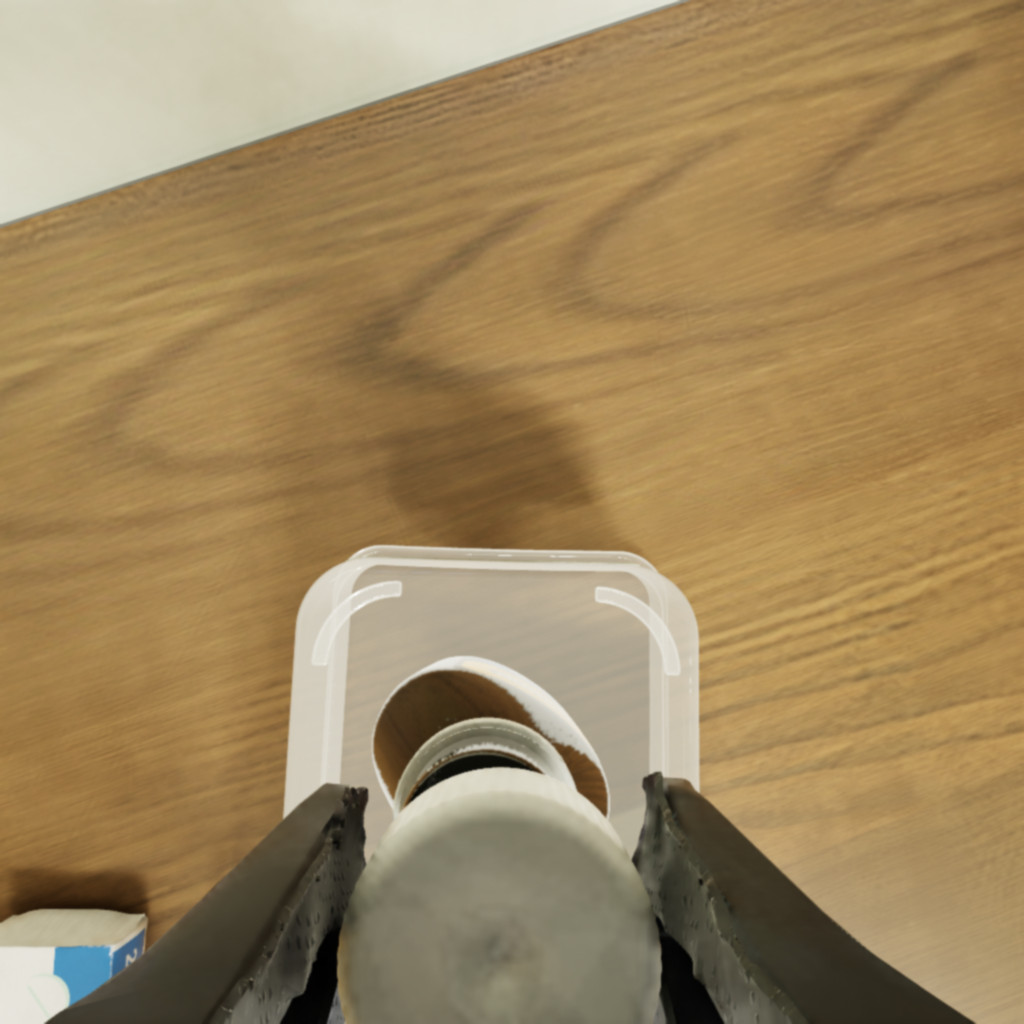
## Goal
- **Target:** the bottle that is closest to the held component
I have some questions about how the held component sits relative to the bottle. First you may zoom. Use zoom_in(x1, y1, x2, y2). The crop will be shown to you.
zoom_in(260, 544, 740, 1024)
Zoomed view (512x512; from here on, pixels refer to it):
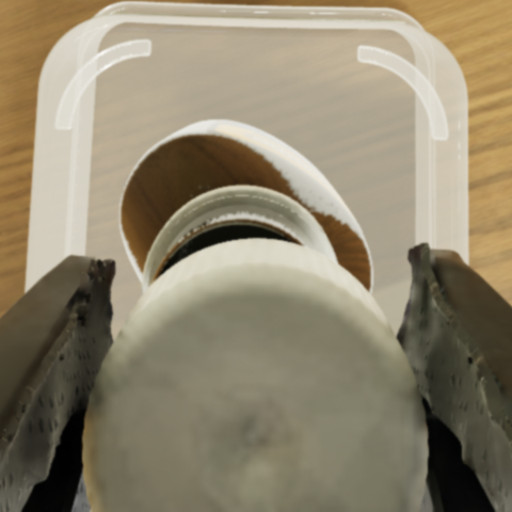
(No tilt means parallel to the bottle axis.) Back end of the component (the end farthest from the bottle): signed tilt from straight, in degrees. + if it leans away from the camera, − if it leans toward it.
-3°
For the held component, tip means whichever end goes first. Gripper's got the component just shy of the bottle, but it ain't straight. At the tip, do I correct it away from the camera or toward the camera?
Toward
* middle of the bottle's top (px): (238, 317)
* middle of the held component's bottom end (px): (256, 392)
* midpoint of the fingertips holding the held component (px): (255, 298)
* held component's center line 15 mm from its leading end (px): (255, 448)
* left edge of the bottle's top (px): (144, 310)
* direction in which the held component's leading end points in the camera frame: [-0.01, 0.17, 0.99]
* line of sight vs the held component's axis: 16°
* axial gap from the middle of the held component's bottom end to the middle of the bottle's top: 27.3 mm
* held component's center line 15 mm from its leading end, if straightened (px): (254, 457)
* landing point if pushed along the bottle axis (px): (258, 318)
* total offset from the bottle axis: 2.7 mm
